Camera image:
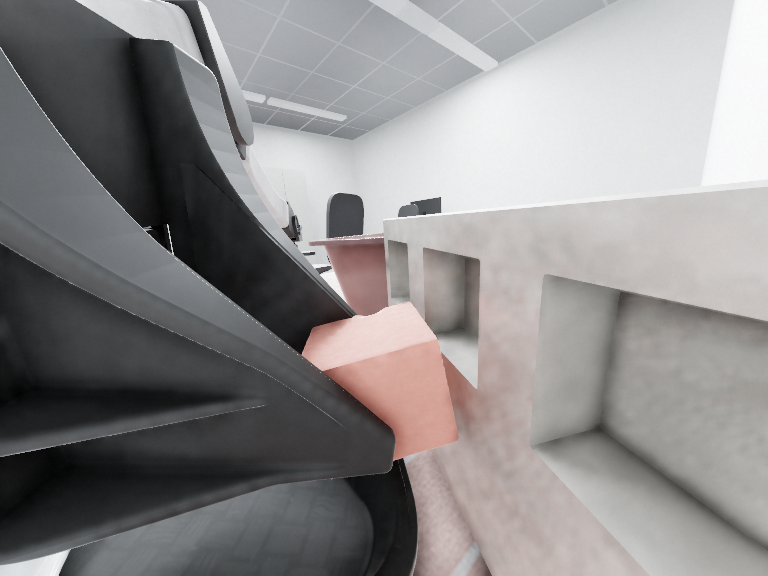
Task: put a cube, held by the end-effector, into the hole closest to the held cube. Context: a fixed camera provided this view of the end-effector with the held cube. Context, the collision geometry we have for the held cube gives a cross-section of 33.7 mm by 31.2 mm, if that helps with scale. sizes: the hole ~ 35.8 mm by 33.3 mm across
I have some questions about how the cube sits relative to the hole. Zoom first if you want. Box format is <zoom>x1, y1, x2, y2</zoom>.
<zoom>200, 156, 620, 576</zoom>
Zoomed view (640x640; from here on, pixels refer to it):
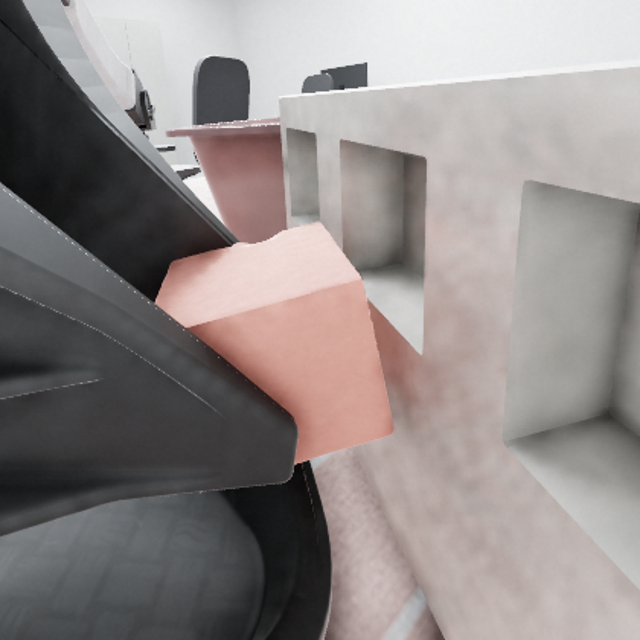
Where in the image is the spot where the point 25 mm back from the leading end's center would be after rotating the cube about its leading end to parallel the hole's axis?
(233, 333)
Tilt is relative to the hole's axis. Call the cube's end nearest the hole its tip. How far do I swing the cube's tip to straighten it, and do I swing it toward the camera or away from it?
10°, away from the camera
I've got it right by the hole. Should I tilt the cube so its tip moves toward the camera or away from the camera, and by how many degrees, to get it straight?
Tip away from the camera, 10°
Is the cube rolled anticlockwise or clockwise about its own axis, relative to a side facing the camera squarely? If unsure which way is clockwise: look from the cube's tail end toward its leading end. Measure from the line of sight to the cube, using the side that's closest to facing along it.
Clockwise
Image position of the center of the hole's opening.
(374, 230)
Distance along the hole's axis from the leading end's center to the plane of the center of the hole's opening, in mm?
4.6 mm
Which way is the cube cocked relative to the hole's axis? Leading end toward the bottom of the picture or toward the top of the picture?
Up
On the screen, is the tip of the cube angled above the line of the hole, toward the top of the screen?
Yes
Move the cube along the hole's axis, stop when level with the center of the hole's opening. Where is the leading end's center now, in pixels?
(374, 307)
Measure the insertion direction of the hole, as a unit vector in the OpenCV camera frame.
[0.97, -0.12, 0.19]
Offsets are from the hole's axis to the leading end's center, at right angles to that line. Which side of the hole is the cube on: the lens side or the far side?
the far side
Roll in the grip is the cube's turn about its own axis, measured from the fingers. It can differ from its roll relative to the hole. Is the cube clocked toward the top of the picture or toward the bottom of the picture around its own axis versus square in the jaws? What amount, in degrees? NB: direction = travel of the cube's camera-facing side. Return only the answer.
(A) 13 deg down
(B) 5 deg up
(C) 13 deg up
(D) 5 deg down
B
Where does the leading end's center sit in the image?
(353, 311)
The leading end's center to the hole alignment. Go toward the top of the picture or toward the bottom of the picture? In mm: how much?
Up, 15.2 mm
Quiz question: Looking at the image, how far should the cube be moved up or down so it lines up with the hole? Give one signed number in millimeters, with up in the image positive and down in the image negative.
+15.2 mm
